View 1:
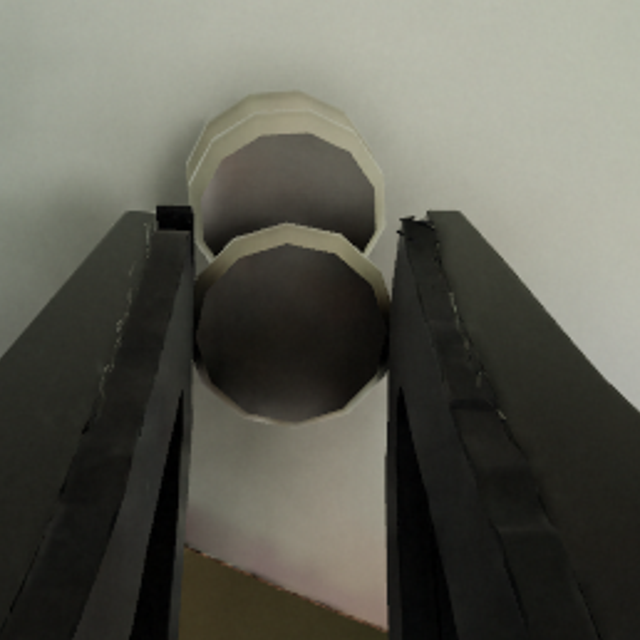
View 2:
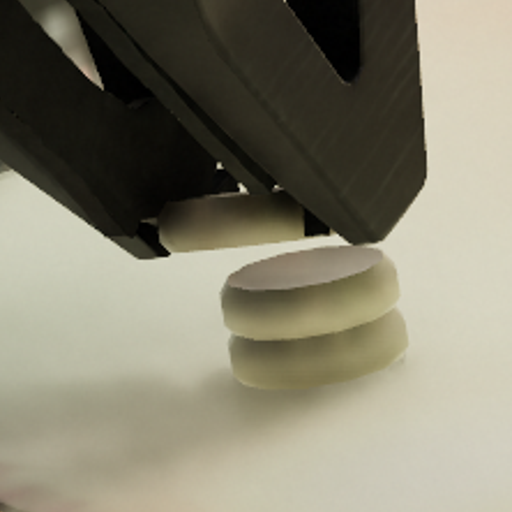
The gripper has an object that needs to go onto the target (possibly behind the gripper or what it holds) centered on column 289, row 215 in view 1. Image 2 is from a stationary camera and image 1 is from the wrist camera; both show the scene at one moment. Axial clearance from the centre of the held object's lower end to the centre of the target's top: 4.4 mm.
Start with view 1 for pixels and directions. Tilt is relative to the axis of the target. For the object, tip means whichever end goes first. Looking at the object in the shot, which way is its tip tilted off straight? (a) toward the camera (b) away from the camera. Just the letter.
b

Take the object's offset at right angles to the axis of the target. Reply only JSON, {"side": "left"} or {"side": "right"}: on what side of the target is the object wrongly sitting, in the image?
{"side": "left"}

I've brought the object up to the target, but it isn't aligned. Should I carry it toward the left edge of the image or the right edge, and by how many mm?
The right edge, 1.2 mm

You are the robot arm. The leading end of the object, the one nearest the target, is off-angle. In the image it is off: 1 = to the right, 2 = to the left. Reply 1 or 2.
1

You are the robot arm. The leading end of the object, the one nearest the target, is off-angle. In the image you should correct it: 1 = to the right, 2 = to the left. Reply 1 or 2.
2

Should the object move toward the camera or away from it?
toward
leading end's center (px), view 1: (290, 320)
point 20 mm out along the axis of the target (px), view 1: (308, 321)
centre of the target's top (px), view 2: (305, 267)
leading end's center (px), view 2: (253, 243)
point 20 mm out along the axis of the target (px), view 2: (268, 48)
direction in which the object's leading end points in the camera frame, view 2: [0.11, 0.99, 0.04]
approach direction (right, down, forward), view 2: [0.17, 0.96, 0.24]
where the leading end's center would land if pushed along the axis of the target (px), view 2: (262, 291)
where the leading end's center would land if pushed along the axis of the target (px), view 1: (287, 298)
